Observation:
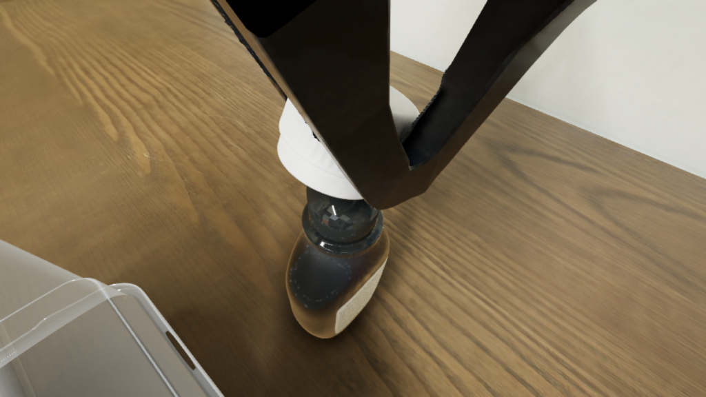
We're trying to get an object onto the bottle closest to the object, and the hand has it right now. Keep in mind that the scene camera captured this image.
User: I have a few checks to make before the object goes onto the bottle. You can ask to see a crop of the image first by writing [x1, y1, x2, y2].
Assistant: [240, 90, 420, 270]
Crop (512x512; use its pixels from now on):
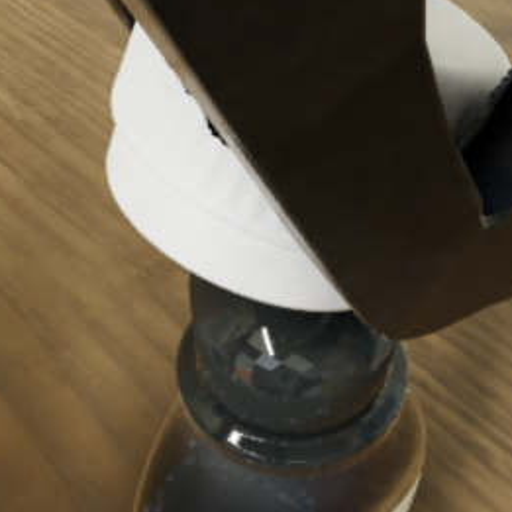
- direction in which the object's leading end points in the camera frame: [-0.39, 0.73, 0.57]

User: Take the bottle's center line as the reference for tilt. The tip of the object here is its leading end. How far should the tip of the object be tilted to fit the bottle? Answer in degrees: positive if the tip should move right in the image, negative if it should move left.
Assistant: +19.2°

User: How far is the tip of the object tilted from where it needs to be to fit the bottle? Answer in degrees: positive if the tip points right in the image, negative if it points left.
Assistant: -19.2°

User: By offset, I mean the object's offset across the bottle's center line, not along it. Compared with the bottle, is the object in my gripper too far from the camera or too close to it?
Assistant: It's too close to the camera.

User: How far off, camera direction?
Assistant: 2.9 mm too close to the camera.
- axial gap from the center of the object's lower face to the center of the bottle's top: 14.0 mm
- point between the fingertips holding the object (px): [319, 168]
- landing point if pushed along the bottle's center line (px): [261, 301]
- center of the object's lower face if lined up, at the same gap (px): [305, 188]
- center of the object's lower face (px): [262, 207]
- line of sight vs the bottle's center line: 40.5°

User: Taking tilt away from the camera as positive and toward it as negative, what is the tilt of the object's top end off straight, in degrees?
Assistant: +12.9°
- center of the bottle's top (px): [298, 282]
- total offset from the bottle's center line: 4.9 mm
